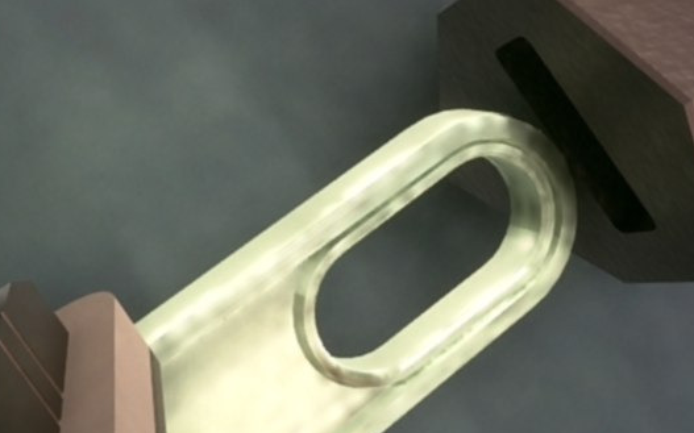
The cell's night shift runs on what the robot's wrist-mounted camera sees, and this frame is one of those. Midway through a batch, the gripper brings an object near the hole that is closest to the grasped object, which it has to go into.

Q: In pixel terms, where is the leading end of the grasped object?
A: (549, 157)
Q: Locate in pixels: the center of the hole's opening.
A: (573, 138)
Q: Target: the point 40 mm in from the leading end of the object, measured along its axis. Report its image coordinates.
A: (217, 413)
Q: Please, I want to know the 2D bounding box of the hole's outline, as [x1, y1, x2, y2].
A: [491, 33, 660, 234]
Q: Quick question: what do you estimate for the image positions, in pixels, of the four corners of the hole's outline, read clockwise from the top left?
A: (491, 51), (523, 33), (660, 230), (619, 234)
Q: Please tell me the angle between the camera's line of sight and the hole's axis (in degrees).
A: 65.4°
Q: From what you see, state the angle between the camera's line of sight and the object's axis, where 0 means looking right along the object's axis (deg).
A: 64.5°
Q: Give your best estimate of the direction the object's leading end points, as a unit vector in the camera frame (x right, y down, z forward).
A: [0.78, -0.58, 0.23]
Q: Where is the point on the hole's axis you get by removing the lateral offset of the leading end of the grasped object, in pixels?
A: (571, 140)
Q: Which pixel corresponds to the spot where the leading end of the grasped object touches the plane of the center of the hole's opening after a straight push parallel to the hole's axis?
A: (551, 155)
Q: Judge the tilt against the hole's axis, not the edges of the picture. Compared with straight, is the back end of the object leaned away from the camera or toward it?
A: Toward the camera
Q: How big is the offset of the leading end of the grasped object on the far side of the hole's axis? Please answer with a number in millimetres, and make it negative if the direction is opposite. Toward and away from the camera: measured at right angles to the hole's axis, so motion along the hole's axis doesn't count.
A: 6.3
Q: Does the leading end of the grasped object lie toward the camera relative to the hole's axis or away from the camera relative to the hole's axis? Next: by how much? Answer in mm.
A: away, 6.3 mm
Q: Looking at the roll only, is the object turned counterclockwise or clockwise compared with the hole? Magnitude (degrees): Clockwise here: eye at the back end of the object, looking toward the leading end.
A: clockwise, 16.3°
